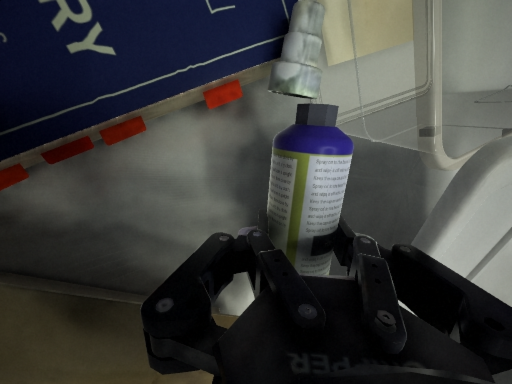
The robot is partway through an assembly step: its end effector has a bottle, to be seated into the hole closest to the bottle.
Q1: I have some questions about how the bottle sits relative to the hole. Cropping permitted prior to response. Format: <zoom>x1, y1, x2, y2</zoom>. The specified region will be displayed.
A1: <zoom>260, 70, 420, 230</zoom>
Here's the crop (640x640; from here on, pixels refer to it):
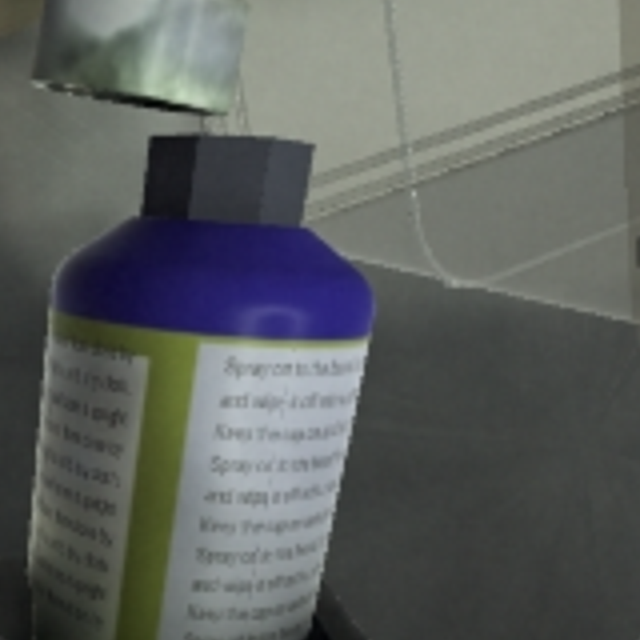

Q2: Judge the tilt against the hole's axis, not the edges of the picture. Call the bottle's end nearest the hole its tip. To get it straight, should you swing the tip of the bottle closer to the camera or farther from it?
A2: closer

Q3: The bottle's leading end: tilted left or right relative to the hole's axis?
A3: Left

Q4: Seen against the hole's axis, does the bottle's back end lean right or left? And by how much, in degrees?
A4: Right, 6.0°

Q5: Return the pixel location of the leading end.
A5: (229, 142)

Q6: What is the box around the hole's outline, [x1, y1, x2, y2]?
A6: [41, 84, 214, 114]

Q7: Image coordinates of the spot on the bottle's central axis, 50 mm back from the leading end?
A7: (185, 454)

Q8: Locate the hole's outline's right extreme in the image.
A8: (215, 113)

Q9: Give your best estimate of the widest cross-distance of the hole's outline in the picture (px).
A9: 175 px

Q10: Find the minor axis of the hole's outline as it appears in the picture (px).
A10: 9 px

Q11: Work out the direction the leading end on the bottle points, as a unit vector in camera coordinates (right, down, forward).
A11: [0.06, -0.95, -0.31]

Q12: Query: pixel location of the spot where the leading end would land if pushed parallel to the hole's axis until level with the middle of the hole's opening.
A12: (235, 116)

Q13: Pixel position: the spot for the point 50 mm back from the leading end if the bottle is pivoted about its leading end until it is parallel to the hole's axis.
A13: (154, 444)
